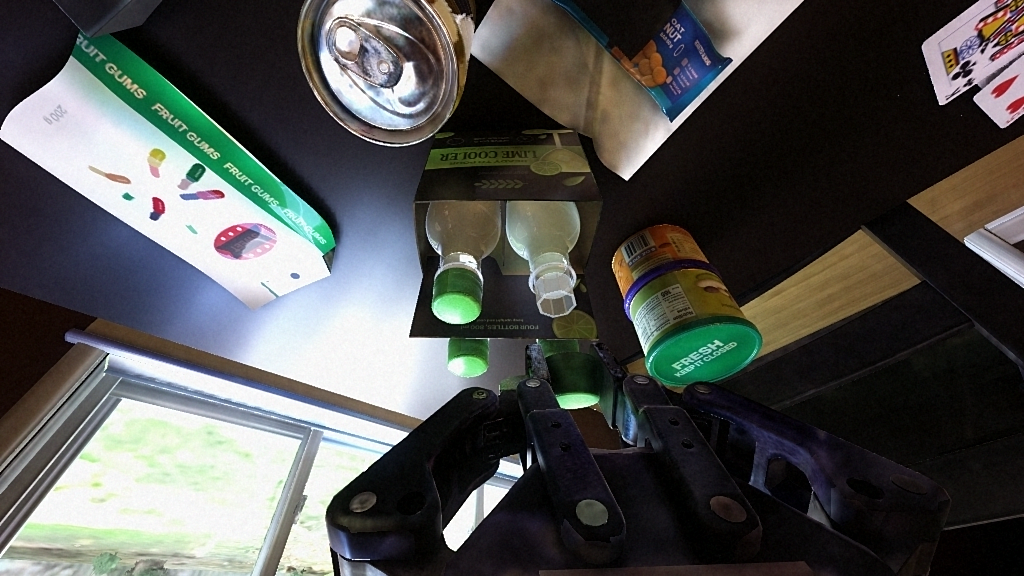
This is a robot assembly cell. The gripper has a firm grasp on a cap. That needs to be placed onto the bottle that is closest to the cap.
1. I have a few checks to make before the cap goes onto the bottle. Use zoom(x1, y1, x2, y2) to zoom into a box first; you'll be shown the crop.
zoom(460, 230, 650, 420)
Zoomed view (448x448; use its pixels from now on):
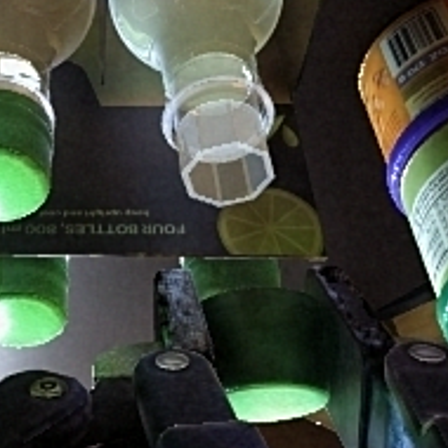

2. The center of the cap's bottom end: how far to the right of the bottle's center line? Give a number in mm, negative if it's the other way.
0

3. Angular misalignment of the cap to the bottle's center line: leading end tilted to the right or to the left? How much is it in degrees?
Right, 3°

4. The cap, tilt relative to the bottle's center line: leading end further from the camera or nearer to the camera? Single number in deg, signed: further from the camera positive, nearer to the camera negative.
-12

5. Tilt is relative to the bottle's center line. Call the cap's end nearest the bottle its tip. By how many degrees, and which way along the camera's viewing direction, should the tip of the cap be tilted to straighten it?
12° away from the camera

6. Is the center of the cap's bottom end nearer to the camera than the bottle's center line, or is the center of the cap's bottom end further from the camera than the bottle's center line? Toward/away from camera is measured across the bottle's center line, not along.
Further

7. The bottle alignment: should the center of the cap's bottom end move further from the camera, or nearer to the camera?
Nearer

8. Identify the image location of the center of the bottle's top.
(228, 175)

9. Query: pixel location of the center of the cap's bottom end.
(252, 313)

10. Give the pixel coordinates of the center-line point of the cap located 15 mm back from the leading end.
(261, 391)

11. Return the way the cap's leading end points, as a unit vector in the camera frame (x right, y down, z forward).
[-0.03, -0.83, 0.55]

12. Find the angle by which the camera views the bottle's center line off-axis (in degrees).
48°

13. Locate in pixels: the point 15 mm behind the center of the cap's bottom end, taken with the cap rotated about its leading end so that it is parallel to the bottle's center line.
(265, 384)

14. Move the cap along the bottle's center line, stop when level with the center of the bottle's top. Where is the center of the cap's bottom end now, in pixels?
(229, 181)
